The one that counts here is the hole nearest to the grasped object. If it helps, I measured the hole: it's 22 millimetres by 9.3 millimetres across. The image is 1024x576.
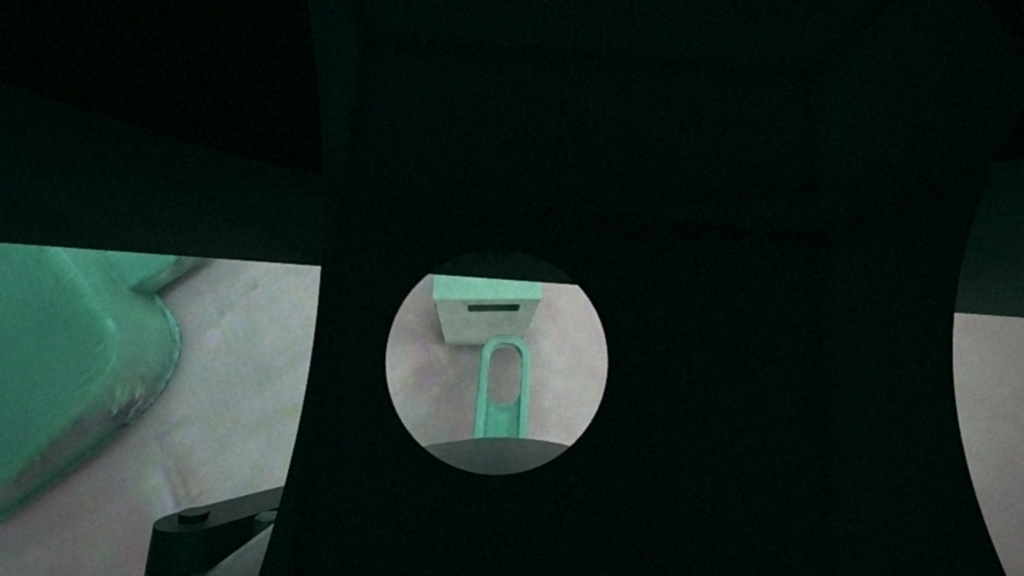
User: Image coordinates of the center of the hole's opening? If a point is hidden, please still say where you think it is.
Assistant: (493, 308)
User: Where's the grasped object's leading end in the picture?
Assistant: (506, 336)
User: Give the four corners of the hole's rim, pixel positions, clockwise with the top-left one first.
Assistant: (467, 304), (520, 304), (518, 311), (467, 311)
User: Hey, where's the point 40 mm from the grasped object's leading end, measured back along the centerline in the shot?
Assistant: (499, 433)
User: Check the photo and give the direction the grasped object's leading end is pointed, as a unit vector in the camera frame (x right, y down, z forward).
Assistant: [0.06, -0.93, 0.35]
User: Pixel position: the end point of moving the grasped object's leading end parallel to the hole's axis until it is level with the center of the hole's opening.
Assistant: (506, 314)
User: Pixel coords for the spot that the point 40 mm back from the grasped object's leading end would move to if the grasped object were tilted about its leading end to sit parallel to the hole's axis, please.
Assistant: (509, 433)
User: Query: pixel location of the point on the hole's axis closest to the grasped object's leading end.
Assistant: (494, 331)
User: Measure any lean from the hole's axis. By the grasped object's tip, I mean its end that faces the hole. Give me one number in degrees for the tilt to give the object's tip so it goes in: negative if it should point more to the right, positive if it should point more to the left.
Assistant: +6°
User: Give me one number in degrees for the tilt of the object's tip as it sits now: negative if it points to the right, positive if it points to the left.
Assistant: -6°
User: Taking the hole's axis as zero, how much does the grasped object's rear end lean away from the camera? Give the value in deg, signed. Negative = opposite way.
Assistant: 0
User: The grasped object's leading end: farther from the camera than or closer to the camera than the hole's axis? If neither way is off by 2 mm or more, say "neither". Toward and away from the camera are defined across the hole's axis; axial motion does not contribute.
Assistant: farther
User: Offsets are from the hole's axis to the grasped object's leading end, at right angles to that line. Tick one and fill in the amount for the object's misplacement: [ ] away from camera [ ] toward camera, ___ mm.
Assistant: Away from camera, 9 mm
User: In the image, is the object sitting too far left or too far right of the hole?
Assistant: Right
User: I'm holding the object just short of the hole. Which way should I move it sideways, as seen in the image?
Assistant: Left.
